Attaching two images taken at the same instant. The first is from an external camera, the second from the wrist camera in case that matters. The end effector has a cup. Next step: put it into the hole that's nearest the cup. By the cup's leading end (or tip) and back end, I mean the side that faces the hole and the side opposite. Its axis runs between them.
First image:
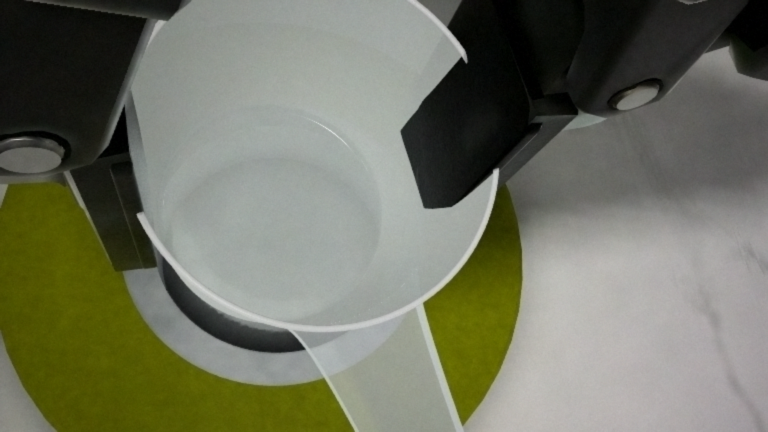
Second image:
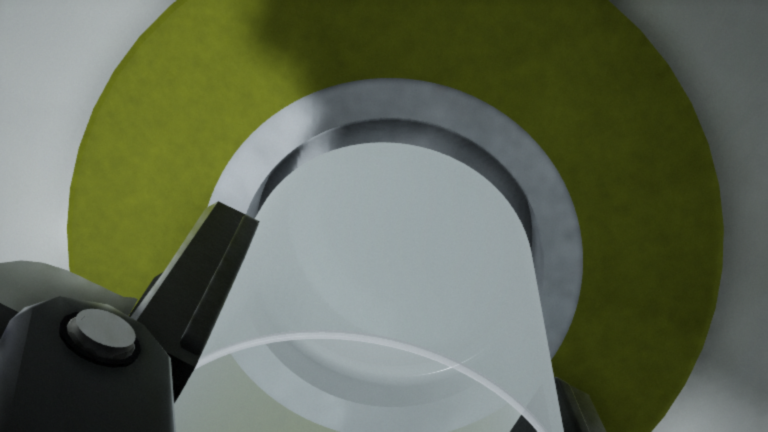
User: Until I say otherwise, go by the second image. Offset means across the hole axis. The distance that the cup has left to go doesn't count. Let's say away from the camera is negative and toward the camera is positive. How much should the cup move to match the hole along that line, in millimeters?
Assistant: -2.3 mm
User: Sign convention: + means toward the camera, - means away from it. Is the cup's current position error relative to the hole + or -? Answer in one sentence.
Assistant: The error is +.
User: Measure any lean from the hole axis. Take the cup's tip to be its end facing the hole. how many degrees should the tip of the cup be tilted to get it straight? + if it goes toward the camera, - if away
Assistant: -12°
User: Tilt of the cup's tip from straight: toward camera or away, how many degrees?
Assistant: Toward, 12°
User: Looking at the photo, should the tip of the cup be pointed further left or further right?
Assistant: It should be pointed further left.
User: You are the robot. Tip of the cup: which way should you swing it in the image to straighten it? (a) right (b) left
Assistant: b
